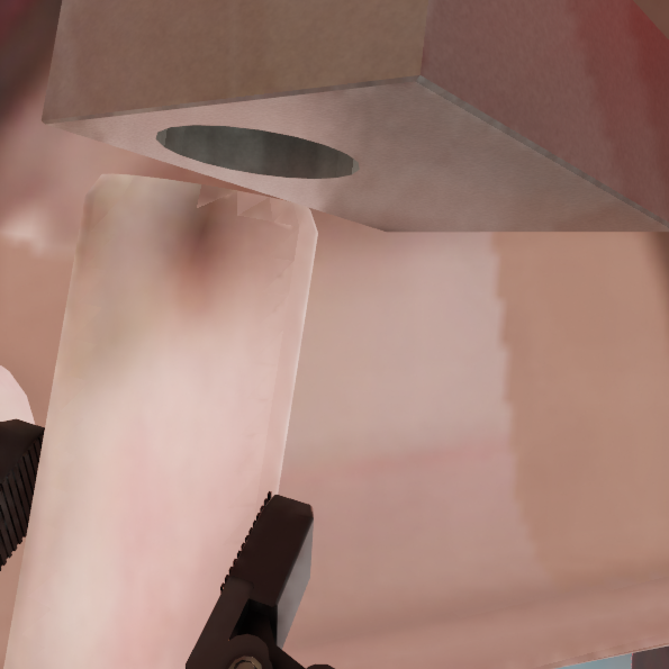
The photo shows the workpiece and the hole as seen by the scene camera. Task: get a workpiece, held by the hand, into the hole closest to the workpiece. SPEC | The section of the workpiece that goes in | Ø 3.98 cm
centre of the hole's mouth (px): [260, 154]
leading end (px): [208, 193]
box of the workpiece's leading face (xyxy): [97, 172, 314, 211]
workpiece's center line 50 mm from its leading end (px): [162, 480]
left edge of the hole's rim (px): [154, 138]
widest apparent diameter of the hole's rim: 205 px
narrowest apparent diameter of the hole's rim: 44 px
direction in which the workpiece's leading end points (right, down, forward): [0.14, -0.99, 0.06]
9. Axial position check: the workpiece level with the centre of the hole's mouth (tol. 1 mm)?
no
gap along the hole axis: 12.9 mm
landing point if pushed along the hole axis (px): [218, 122]
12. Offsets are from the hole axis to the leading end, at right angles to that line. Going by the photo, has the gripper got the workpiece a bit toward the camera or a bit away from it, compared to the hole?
A bit toward the camera, 20.9 mm.
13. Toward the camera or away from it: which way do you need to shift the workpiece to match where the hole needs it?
Away
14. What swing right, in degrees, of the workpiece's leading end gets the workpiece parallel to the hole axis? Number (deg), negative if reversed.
-1
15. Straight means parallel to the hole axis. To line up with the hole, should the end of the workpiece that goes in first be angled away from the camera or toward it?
away
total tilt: 6°
